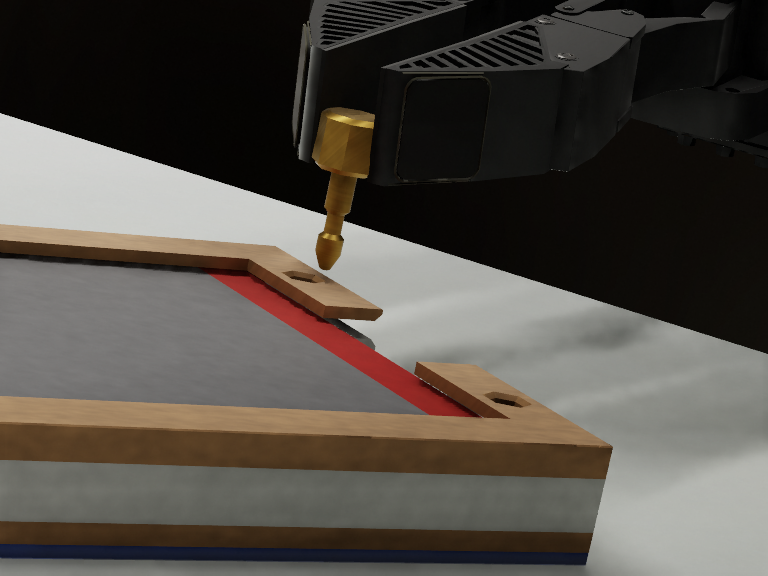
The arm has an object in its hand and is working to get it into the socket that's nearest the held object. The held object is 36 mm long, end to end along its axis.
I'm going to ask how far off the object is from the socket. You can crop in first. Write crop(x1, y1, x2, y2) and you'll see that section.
crop(240, 140, 430, 330)
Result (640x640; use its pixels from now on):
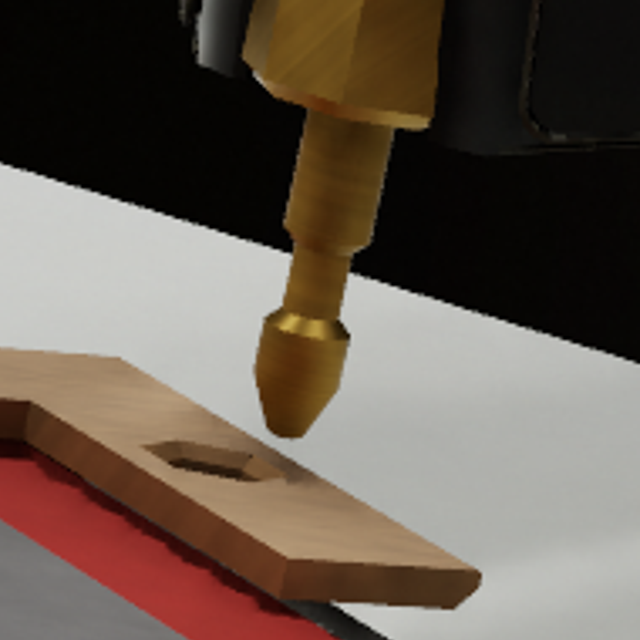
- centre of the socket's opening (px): (214, 461)
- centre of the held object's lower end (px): (284, 435)
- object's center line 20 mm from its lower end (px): (344, 152)
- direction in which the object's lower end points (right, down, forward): [-0.21, 0.95, 0.22]
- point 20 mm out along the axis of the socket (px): (272, 176)
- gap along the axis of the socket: 0.2 cm
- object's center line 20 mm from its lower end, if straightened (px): (342, 151)
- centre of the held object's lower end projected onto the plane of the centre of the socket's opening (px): (277, 467)
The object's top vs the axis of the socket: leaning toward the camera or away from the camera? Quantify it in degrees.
1 degree toward
